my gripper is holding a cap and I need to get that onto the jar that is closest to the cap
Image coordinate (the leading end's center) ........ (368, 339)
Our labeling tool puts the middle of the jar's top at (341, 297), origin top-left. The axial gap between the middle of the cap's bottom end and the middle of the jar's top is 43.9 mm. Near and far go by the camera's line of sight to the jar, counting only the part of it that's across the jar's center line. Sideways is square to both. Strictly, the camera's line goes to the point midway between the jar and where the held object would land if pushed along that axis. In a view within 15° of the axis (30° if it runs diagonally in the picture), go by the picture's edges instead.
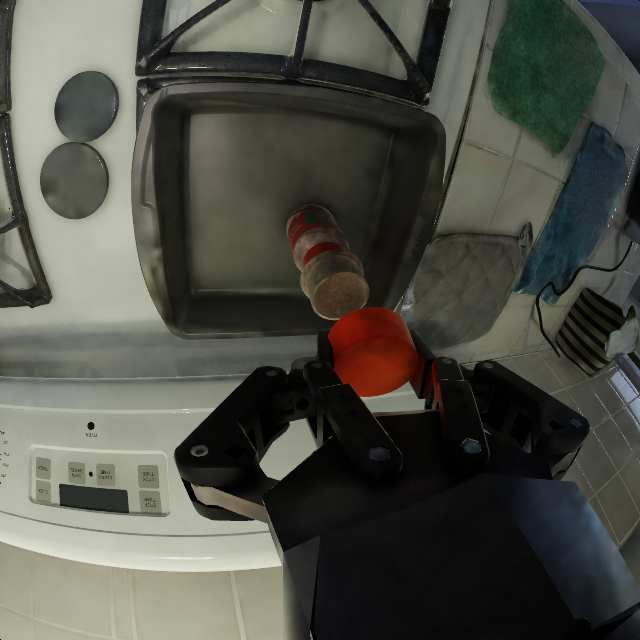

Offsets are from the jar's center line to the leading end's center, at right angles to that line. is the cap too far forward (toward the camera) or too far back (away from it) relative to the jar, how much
too far forward, 3.7 mm
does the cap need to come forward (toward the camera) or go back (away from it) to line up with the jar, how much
back, 3.7 mm
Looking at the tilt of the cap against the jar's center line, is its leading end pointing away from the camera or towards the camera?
Away
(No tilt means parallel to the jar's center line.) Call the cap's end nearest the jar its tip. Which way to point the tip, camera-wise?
Toward the camera.
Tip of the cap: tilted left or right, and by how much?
Right by 8°
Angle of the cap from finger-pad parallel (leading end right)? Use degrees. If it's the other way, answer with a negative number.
-2
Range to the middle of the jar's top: 19.9 cm
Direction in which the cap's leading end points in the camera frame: [-0.05, -0.65, 0.76]
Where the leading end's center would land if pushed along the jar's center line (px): (345, 290)
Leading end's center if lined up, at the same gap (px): (362, 346)
